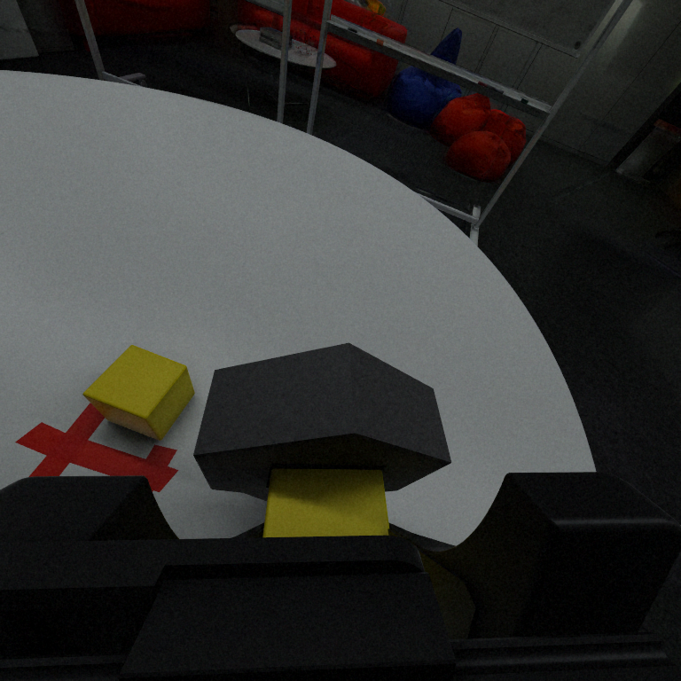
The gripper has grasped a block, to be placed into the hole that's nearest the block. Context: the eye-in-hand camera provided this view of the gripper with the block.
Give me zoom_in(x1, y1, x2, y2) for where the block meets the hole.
zoom_in(180, 380, 410, 610)
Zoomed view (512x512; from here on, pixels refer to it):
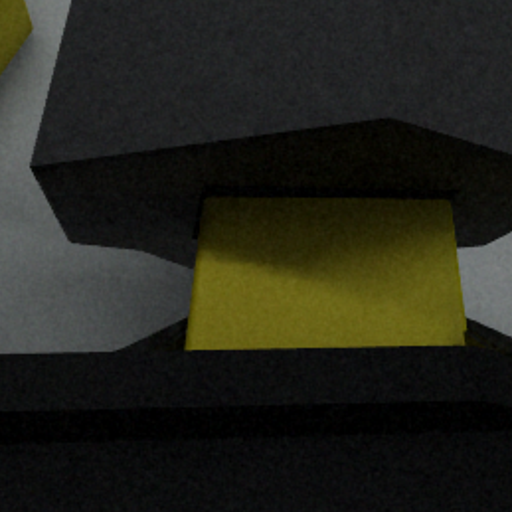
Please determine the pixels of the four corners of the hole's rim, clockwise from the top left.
(202, 184), (461, 190), (392, 241), (191, 239)
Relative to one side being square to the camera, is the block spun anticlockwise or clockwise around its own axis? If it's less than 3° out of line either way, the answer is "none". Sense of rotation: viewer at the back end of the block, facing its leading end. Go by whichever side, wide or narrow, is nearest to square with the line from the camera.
clockwise
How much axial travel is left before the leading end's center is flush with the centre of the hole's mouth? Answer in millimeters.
4.1 mm
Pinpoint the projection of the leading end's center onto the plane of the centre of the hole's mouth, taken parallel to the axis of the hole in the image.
(317, 218)
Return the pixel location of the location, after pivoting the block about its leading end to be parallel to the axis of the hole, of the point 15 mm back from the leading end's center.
(317, 316)
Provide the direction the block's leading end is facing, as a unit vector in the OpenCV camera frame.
[-0.04, -0.71, 0.70]
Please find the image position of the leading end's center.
(317, 238)
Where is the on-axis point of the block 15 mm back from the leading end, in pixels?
(317, 314)
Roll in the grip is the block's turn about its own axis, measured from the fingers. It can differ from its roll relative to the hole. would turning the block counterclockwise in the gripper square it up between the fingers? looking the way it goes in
yes
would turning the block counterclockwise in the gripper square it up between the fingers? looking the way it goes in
yes
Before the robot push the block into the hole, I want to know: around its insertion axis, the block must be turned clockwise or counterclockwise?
Clockwise
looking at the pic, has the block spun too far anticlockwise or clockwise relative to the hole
anticlockwise
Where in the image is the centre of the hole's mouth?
(313, 217)
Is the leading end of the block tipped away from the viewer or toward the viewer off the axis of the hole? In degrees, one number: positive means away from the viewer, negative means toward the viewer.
8
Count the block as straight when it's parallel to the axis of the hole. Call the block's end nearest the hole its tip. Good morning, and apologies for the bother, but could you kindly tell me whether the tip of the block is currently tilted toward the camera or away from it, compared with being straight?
Away
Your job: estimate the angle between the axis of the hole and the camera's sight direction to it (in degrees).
78
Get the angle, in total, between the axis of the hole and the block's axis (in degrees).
8
